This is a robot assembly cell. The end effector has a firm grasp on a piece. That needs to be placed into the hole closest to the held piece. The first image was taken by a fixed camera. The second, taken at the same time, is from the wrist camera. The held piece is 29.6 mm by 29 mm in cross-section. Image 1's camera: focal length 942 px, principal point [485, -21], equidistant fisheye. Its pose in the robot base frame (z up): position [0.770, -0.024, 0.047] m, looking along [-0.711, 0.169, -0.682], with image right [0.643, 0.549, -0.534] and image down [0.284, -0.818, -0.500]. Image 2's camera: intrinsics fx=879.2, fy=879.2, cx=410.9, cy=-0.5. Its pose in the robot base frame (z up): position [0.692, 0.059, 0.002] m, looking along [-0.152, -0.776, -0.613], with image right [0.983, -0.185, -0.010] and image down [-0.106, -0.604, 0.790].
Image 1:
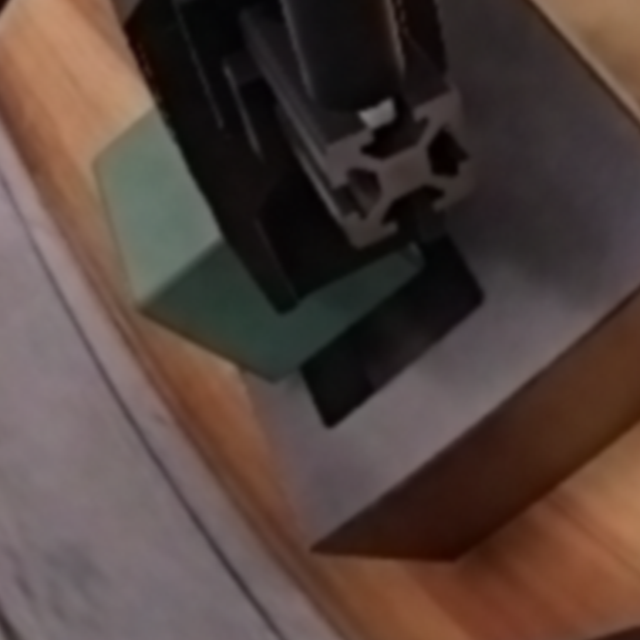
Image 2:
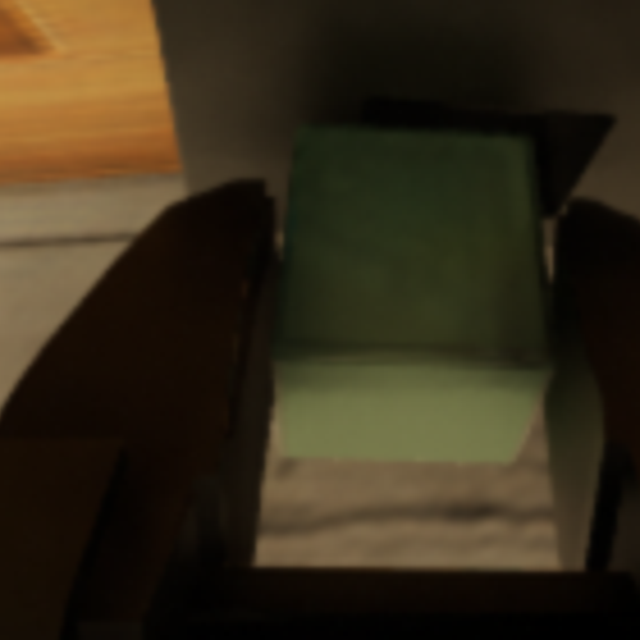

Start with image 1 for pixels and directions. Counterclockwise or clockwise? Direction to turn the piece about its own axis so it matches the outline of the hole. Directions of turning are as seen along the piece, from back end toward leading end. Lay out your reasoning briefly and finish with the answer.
Across its leading end, its midline runs from [242, 315] to [387, 198]
Matched to the hole, that would run from [240, 311] to [389, 201]
So it's rolled about 3° counterclockwise
Final answer: Clockwise
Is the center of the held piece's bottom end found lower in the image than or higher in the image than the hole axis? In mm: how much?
Higher, 0.8 mm
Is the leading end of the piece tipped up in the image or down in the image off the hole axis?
Down
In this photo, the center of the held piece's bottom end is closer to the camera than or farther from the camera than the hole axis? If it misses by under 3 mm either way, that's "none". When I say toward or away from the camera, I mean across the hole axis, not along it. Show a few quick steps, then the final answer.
Image 1: leading end at [313, 258], hole at [361, 285]
Image 2: leading end at [407, 189], hole at [470, 164]
Let g be the gap along the axis, d the offset away from image 1's camera, and s the offset downward in image 1
s ≈ -0.8 mm
In image 1 it looks 8.1 mm out along the axis: 0.68 g + 0.73 d = 8.1
In image 2 it looks -8.7 mm across the axis (right is positive): -0.93 d + 0.36 s = -8.7
Solving: g = 2.2 mm, d = 9.0 mm
Final answer: Farther
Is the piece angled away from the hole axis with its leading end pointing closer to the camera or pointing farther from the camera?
Farther
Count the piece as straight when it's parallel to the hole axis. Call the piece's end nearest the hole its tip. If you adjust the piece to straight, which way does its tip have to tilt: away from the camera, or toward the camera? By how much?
Toward the camera, 4 degrees
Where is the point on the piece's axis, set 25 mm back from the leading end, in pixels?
[206, 181]
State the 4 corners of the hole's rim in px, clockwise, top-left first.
[259, 272], [394, 145], [487, 299], [327, 433]
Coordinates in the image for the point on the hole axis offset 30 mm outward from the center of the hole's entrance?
[207, 216]
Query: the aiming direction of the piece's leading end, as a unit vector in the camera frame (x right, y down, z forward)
[0.43, 0.60, 0.68]
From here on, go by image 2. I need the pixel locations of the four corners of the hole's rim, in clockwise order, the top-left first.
[363, 96], [619, 115], [555, 219], [346, 206]
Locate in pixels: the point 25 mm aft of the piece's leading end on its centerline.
[406, 374]
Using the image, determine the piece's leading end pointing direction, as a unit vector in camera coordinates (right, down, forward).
[0.00, -0.69, 0.72]
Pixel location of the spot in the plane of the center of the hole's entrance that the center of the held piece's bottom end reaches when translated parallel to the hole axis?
[407, 174]
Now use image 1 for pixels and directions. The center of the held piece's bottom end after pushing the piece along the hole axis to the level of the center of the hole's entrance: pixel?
[323, 263]
